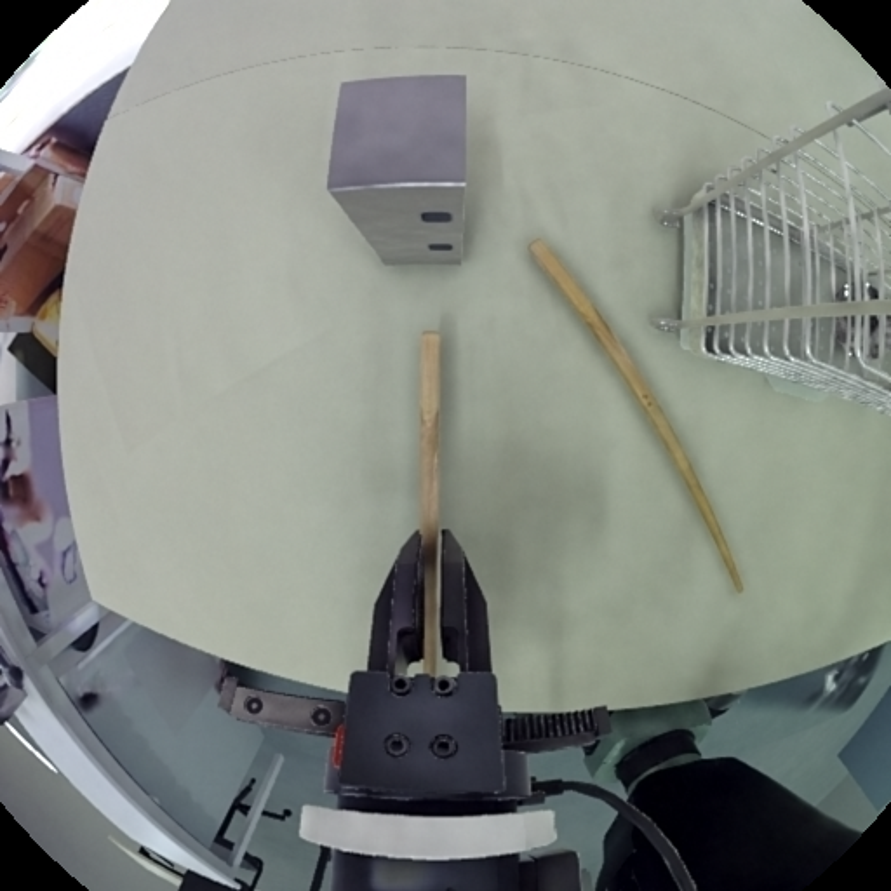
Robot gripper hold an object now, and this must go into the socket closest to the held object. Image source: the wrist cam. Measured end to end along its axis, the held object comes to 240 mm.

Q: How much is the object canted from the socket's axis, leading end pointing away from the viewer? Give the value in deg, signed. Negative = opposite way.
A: 1

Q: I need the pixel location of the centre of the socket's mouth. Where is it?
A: (440, 247)

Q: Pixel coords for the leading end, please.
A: (430, 331)

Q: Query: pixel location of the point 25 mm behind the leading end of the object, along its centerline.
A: (430, 396)

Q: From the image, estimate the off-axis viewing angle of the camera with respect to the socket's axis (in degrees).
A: 73

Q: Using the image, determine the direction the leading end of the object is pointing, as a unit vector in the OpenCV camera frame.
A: [0.01, -0.98, -0.19]

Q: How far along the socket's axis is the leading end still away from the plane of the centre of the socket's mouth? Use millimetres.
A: 33.4 mm

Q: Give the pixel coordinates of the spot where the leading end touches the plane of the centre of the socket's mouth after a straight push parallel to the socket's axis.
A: (432, 248)
